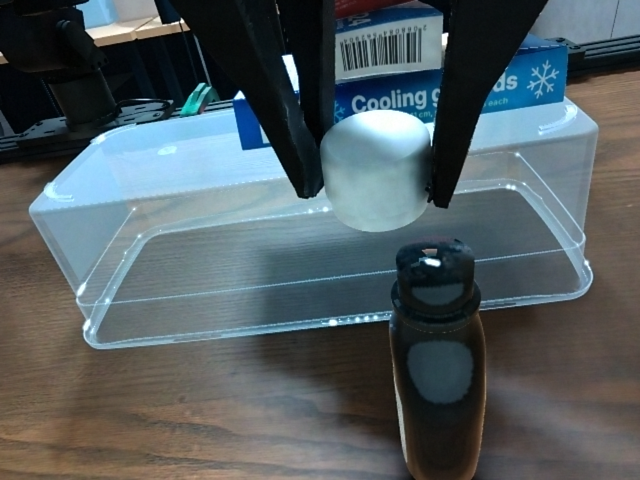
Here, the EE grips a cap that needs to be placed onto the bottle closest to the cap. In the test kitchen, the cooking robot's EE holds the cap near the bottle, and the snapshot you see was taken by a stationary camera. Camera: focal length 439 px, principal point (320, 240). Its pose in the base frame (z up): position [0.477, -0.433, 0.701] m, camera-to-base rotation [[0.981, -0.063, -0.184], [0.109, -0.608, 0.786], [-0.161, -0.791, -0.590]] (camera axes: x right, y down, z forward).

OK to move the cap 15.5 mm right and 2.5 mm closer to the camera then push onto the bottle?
Not yet. Swing the cap's tail end 8 degrees farther from the camera, pivoting on its lower end. Then make that move, and push it straight on.

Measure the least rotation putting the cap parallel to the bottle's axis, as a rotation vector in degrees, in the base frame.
[-8, 0, 0]

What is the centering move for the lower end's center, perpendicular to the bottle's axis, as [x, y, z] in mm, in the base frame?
[15.4, -2.7, 0.0]

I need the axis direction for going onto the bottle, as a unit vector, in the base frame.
[0.00, 0.00, -1.00]
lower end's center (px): (379, 198)
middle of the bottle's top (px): (434, 258)
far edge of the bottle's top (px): (431, 234)
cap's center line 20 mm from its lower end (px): (373, 140)
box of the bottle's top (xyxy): [395, 235, 475, 284]
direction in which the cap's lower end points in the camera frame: [0.17, 0.69, 0.70]
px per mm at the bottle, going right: 3.3
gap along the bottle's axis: 22.0 mm
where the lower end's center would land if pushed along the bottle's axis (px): (385, 255)
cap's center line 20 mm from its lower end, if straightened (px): (373, 135)
